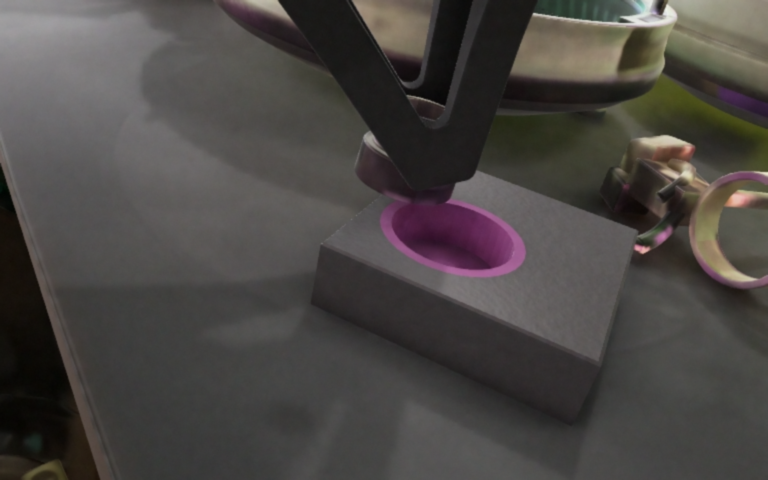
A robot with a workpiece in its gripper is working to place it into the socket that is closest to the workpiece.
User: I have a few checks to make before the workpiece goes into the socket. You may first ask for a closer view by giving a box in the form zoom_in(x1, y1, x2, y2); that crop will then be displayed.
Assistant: zoom_in(220, 10, 570, 360)
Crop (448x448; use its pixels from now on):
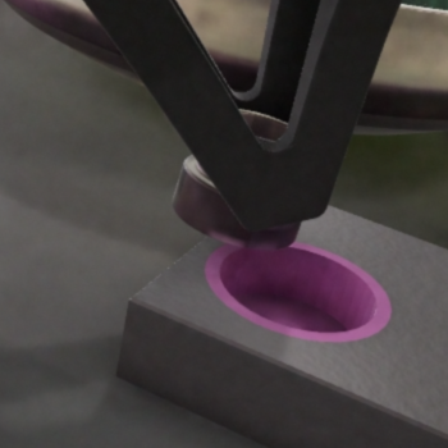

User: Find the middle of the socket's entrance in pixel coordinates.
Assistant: x=298, y=285

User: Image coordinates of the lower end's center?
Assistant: x=233, y=220

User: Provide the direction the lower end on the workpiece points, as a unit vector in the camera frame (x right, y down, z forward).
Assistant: [-0.27, 0.85, 0.44]

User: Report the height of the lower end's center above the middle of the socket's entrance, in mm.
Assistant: 5.4

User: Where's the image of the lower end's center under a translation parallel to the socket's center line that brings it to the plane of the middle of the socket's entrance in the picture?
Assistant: x=227, y=245

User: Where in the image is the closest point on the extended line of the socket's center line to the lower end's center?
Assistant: x=305, y=260

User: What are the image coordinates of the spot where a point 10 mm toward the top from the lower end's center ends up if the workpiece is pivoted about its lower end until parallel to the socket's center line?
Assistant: x=244, y=173

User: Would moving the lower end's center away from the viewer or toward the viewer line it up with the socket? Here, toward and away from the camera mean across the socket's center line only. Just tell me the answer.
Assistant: Toward

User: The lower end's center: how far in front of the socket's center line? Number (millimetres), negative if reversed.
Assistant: -8.4

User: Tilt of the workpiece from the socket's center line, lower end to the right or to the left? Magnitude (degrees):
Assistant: 4° left

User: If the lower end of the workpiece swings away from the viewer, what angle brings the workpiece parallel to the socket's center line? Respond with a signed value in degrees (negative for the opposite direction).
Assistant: 5

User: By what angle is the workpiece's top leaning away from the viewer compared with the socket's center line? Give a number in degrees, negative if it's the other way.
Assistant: 5
